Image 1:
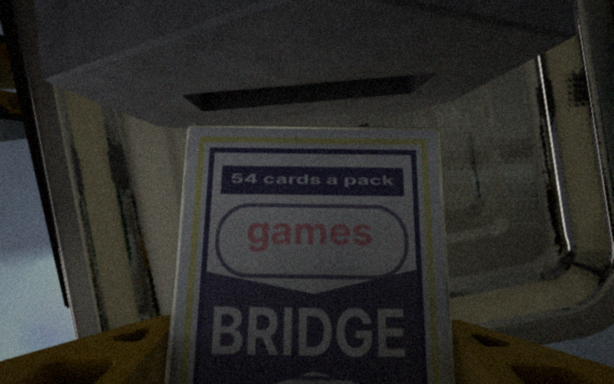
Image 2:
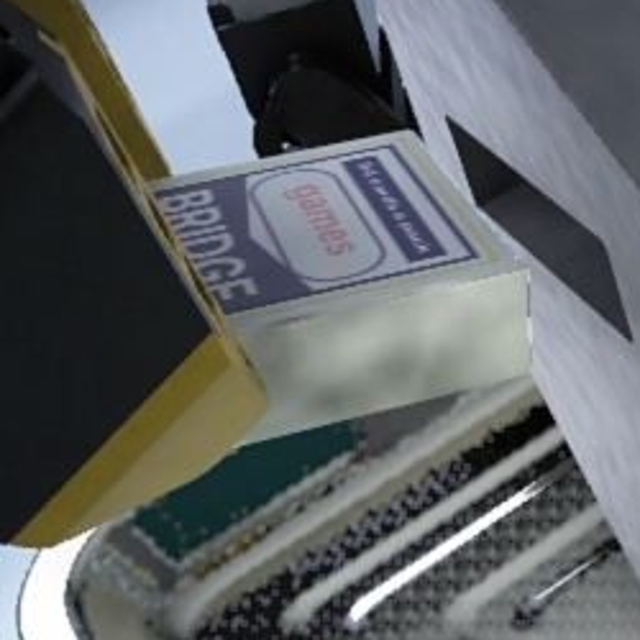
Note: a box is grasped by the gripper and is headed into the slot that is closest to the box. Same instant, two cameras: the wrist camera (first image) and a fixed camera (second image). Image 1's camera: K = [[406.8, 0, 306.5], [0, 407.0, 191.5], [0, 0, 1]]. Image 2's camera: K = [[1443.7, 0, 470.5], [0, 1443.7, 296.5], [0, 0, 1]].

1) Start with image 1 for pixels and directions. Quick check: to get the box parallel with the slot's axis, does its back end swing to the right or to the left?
right

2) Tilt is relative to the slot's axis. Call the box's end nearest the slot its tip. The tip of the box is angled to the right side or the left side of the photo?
It is angled to the right side.

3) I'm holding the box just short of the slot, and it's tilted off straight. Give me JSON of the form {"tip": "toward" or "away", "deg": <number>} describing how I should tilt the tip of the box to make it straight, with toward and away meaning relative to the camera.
{"tip": "toward", "deg": 15}

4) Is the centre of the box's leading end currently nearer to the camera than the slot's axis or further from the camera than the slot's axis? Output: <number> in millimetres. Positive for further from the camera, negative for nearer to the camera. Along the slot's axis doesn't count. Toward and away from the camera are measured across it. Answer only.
-2.5

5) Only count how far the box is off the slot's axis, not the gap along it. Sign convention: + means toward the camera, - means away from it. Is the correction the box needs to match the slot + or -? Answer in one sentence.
The correction is -.

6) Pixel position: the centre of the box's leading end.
[312, 139]

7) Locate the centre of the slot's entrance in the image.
[308, 94]

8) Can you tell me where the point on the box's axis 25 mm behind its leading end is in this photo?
[311, 244]

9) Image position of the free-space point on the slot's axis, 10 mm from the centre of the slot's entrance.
[312, 134]

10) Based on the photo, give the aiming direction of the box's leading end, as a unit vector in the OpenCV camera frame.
[0.01, -0.97, 0.23]

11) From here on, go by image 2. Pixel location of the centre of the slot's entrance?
[532, 221]

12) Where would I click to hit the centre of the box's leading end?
[469, 241]

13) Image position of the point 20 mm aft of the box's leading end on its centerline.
[352, 267]

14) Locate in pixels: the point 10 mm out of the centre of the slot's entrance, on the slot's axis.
[481, 249]

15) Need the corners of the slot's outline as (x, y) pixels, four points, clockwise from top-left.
[443, 112], [604, 242], [635, 346], [475, 205]

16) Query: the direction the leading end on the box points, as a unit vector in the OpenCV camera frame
[0.94, -0.22, 0.26]

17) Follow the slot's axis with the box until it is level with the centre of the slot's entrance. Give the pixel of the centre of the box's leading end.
[528, 209]

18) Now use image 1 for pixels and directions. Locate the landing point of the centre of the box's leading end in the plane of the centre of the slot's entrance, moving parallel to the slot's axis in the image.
[308, 91]

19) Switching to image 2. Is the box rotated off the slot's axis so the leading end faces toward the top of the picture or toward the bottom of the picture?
down

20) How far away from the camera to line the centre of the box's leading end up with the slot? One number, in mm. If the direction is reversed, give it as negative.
1.2

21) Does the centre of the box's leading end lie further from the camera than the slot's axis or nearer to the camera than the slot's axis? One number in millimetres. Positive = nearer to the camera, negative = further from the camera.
1.2
